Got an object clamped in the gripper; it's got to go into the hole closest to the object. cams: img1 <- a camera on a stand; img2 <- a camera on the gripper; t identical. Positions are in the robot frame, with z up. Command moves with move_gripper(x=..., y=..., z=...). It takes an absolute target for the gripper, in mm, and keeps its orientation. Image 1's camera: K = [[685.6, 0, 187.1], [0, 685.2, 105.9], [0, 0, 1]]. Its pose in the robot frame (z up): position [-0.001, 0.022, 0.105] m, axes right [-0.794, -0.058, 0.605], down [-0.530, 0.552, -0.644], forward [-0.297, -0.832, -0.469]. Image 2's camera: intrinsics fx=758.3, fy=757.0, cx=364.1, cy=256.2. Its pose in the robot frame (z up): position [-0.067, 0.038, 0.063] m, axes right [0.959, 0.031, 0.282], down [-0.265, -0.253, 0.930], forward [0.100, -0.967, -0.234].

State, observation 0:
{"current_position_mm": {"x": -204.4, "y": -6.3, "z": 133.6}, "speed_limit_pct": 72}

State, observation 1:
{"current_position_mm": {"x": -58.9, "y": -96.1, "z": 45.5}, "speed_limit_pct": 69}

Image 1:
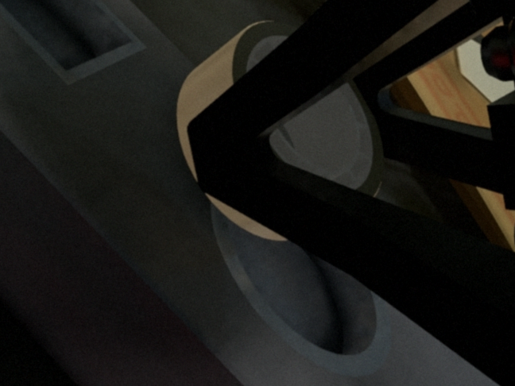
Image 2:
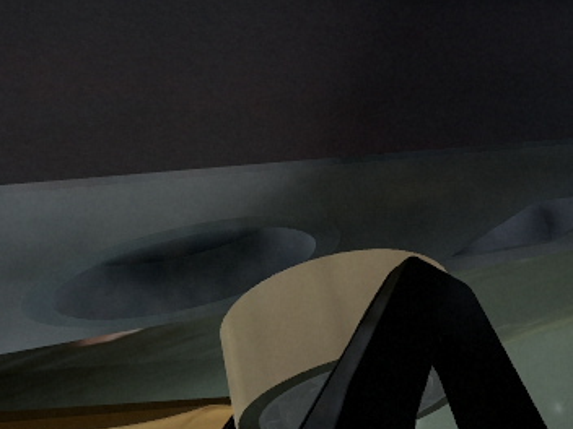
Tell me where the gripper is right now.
{"x": -58.9, "y": -96.1, "z": 45.5}
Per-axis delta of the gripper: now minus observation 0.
{"x": 145.5, "y": -89.8, "z": -88.1}
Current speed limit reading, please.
69%
